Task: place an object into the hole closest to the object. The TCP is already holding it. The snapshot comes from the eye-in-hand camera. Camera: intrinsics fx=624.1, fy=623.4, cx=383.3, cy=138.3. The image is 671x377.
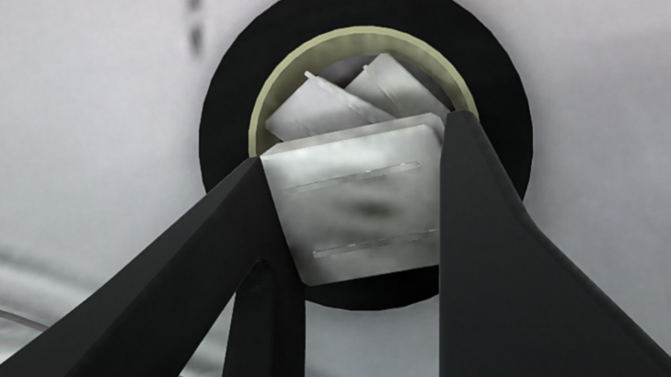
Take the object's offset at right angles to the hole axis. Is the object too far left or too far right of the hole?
right
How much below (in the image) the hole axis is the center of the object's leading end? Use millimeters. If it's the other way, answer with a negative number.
8
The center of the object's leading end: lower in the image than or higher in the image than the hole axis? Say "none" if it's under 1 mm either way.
lower
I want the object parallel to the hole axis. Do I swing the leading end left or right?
left
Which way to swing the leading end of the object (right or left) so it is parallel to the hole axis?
left
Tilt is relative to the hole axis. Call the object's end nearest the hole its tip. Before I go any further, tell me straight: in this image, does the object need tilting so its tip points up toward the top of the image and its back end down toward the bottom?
No
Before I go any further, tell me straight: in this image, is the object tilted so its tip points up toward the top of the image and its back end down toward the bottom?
Yes
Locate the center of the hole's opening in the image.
(364, 141)
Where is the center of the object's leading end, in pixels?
(380, 187)
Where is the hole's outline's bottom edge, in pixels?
(363, 252)
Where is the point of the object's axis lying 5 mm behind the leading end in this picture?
(373, 198)
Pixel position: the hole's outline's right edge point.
(475, 141)
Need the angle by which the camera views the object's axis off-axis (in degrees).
21.2
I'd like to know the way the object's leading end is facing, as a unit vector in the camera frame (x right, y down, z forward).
[0.17, -0.24, 0.95]
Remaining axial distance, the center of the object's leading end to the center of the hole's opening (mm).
Hard to tell from nearly end-on: probably 6 to 17 mm. A side view would settle it.
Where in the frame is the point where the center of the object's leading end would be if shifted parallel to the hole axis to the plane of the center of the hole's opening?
(382, 186)
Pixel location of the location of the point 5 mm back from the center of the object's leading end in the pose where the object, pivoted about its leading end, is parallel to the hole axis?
(378, 188)
